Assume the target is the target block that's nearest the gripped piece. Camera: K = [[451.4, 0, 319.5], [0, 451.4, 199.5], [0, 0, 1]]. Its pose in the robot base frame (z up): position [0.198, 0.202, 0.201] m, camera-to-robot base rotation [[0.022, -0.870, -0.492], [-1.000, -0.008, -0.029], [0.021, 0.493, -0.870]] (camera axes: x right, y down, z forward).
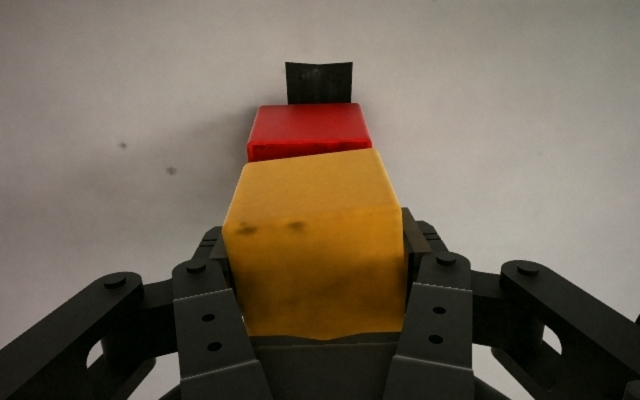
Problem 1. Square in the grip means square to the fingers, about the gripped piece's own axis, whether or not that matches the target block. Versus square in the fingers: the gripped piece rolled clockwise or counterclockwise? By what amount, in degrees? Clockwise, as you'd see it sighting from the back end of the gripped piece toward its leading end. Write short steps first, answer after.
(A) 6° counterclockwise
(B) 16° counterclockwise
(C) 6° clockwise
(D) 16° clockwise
Across its leading end, its midline runs from (255, 220) to (380, 205)
Square in the fingers, that would run from (254, 215) to (380, 211)
So it's rolled about 6° counterclockwise
So: A
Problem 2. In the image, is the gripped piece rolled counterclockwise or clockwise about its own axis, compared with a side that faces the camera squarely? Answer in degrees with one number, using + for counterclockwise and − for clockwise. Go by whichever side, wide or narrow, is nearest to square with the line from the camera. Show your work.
Across its leading end, its midline runs from (255, 220) to (380, 205)
Square to the camera, that would run from (255, 215) to (381, 210)
So it's rolled about 5° counterclockwise
So: 5
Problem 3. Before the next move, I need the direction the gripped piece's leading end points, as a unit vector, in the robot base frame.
[-0.06, 0.00, -1.00]
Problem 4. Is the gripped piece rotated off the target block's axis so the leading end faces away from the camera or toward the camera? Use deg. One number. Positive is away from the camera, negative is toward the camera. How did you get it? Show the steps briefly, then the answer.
Leading end at (318, 213)
30 mm back along its center line: (319, 257)
If it were straight, that would be at (319, 262)
The difference has a component of 4.9 px toward the camera
At about 2.58 px/mm, that's 4.9 / 2.58 = 1.9 mm
Its back end leans asin(1.9 / 30) = 4° that way, so its leading end points away from the camera
So: 4
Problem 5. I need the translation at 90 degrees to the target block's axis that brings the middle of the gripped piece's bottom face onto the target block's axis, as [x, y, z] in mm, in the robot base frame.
[0.0, 2.5, 0.0]
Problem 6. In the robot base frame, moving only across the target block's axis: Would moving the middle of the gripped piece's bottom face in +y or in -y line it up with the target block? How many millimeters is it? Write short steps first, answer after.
Move right ≈ -2.5 mm, along [0.03, -1.00, 0.00]
Move away from the camera ≈ -0.1 mm, along [-1.00, -0.03, 0.00]
y: -2.5 × -1.0 + -0.1 × -0.03 = 2.5 mm
So: 2.5 mm +y
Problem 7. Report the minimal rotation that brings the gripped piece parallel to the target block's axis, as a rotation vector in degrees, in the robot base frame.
[0, -4, 0]
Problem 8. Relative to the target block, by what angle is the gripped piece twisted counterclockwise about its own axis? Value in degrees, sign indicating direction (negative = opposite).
5
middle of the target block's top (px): (311, 199)
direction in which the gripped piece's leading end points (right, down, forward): [-0.02, -0.44, 0.90]
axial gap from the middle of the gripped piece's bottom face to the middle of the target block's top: 10.6 mm
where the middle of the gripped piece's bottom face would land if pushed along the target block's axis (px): (317, 199)
